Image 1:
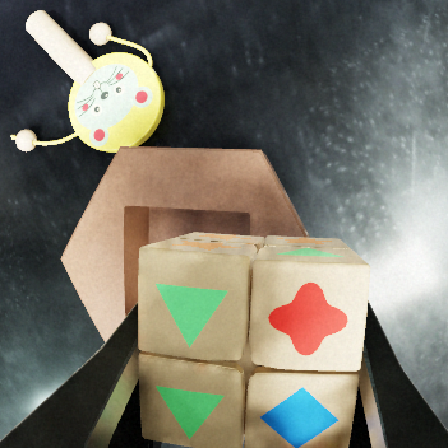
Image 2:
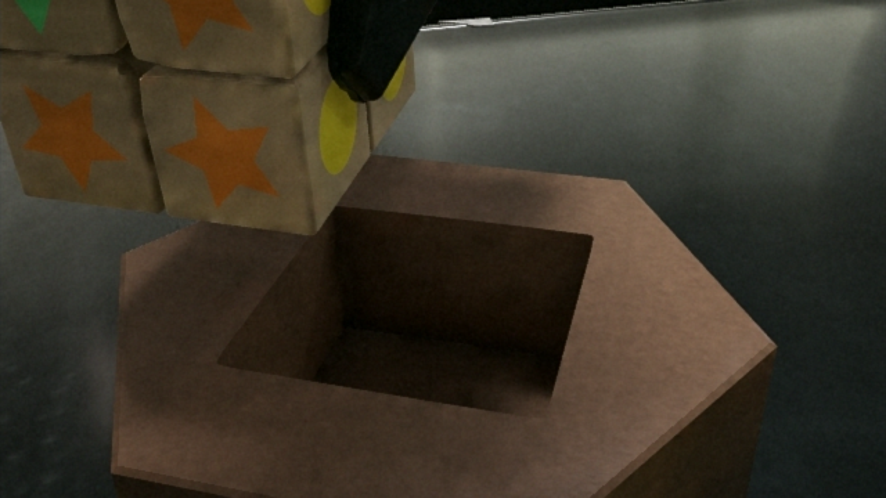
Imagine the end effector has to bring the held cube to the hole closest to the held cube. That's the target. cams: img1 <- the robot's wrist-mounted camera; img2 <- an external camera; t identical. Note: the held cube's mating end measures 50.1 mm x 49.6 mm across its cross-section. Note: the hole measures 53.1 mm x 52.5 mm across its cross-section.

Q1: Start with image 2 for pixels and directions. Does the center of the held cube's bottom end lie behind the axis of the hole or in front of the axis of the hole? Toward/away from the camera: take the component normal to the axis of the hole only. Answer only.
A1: Behind

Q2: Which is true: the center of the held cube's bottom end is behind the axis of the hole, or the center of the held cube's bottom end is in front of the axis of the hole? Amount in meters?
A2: Behind, 0.0168 m

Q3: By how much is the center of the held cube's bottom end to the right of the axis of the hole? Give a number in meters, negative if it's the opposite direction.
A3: -0.0290

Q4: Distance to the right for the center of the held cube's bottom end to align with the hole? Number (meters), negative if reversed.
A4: 0.0290

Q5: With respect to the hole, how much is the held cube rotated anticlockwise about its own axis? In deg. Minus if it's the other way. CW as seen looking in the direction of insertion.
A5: -1

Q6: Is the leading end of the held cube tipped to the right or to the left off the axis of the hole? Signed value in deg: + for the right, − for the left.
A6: 1

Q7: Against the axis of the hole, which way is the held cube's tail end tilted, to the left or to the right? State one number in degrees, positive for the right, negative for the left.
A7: -1

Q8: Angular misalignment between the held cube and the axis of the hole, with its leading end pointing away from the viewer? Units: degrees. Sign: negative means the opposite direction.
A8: 2

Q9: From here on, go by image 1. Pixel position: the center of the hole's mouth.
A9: (183, 274)

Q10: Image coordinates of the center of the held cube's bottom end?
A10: (262, 306)

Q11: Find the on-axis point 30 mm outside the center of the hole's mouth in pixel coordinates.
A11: (159, 294)

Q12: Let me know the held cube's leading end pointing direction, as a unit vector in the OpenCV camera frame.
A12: [0.06, 0.09, 0.99]

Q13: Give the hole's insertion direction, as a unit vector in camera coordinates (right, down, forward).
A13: [0.07, 0.05, 1.00]

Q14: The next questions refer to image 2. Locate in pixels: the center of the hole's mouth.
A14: (421, 293)

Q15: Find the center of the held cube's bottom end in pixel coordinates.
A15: (236, 145)

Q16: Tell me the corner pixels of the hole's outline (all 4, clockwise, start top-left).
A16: (333, 203), (595, 235), (545, 420), (211, 365)

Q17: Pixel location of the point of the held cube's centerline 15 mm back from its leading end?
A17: (222, 63)

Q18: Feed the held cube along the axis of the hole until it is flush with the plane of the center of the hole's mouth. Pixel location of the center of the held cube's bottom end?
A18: (253, 258)

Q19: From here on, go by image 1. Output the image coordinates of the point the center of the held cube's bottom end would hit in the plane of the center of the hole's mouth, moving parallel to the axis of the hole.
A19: (266, 288)

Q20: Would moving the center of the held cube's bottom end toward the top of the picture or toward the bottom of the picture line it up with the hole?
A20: Up

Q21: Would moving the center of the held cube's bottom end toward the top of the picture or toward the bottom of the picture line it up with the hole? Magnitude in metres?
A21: Up, 0.0048 m
